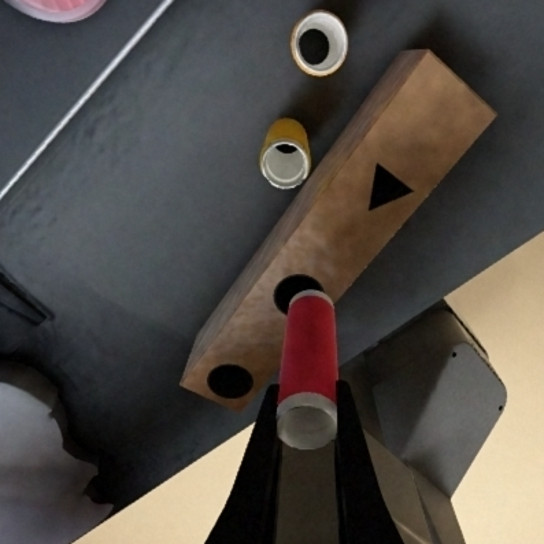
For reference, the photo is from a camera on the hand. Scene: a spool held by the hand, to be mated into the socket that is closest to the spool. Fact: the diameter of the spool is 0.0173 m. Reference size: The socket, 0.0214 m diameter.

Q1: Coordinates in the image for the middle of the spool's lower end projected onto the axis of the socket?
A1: (299, 336)

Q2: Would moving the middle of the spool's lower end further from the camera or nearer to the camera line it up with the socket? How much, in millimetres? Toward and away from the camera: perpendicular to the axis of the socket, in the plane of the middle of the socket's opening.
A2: further, 12.8 mm

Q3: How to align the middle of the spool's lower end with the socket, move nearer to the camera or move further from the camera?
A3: further

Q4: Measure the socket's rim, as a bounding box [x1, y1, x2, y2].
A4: [275, 276, 322, 316]

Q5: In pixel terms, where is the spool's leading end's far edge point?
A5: (311, 326)

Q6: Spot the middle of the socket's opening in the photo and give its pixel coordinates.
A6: (299, 296)

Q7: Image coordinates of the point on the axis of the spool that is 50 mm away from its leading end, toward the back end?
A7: (307, 406)

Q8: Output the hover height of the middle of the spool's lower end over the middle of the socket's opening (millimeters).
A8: 30.4 mm

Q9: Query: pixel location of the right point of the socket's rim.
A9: (322, 295)

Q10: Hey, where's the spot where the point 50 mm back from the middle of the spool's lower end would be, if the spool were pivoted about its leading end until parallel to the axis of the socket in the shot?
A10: (318, 407)

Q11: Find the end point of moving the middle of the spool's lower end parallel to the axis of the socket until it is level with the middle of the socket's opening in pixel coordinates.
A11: (308, 271)

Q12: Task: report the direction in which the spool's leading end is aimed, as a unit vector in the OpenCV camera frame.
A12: [0.01, -0.48, 0.88]

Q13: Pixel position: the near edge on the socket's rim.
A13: (298, 276)

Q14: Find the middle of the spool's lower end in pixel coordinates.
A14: (311, 308)

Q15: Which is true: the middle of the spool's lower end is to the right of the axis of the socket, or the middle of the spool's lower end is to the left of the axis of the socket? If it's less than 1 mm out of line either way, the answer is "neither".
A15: right

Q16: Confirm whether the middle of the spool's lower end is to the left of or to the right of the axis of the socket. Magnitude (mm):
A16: right, 4.9 mm

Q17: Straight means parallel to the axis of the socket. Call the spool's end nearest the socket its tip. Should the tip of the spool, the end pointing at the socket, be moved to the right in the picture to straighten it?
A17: No

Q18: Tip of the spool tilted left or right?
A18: Right
